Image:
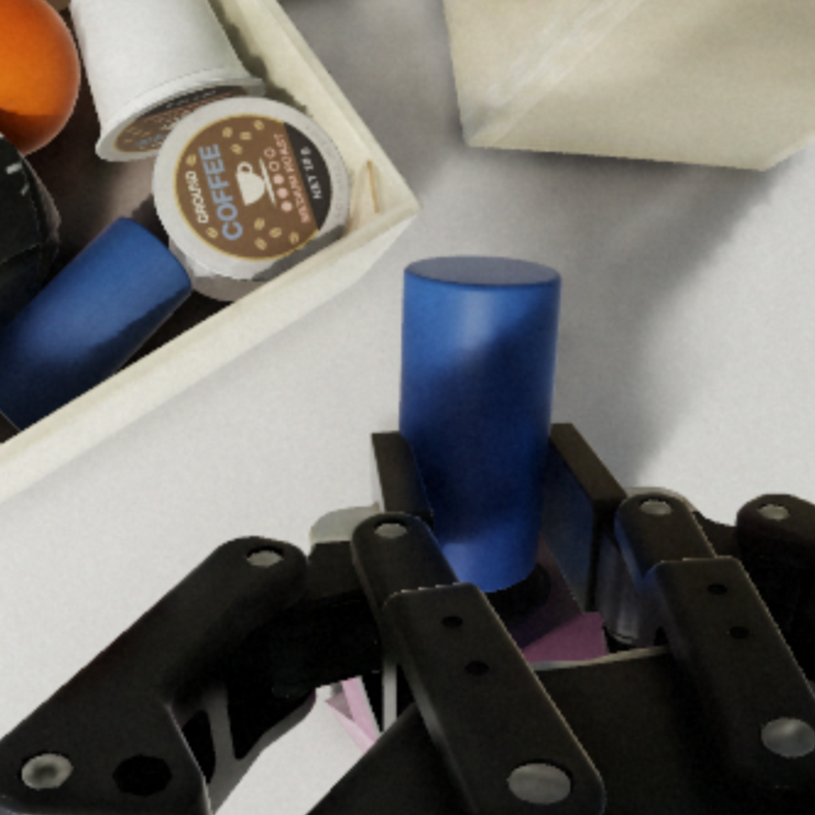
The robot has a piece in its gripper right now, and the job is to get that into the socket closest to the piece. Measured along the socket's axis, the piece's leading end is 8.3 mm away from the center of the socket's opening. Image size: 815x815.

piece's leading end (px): (464, 557)
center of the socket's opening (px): (471, 595)
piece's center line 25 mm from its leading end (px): (473, 446)
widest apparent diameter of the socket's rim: 147 px
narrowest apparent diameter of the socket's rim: 77 px
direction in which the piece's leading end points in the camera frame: [-0.01, 0.98, 0.22]
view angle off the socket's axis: 58°
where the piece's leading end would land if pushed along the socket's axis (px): (472, 590)
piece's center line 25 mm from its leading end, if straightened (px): (439, 449)
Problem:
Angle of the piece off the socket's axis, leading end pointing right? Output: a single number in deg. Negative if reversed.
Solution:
-15
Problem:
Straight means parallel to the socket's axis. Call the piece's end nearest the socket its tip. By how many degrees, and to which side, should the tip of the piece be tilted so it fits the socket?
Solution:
15° to the right
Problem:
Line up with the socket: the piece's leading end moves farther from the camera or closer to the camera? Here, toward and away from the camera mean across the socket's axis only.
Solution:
closer
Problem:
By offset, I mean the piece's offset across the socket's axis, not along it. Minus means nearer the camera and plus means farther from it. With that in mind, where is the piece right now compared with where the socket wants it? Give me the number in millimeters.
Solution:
+2 mm
